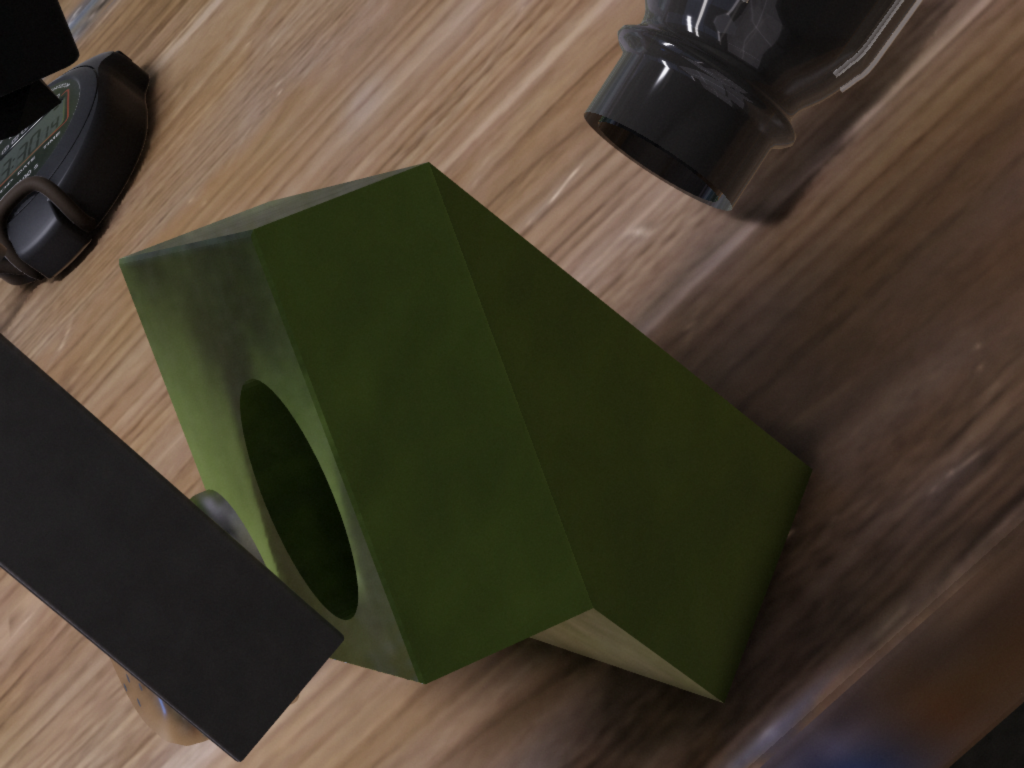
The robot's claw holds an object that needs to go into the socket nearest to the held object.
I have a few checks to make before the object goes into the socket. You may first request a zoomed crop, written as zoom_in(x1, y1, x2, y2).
zoom_in(20, 148, 640, 768)
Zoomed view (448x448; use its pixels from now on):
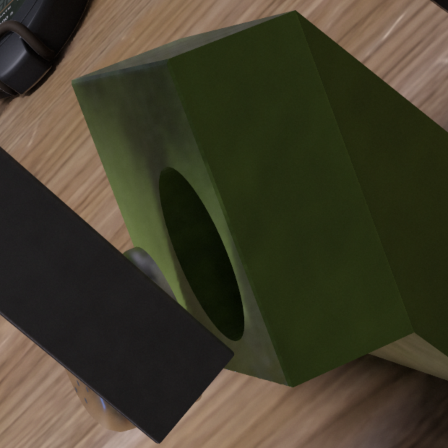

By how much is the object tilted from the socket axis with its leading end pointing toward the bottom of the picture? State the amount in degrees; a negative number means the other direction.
0.8

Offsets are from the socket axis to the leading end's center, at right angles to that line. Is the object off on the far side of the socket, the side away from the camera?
Yes

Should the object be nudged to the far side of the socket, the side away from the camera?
No

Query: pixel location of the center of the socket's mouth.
(200, 254)

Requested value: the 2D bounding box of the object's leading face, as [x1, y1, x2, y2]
[130, 246, 202, 401]

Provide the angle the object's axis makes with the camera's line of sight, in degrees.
77.0

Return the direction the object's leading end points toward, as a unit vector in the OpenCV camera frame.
[0.87, -0.35, 0.33]

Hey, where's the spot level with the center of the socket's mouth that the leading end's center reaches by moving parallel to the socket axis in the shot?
(216, 302)
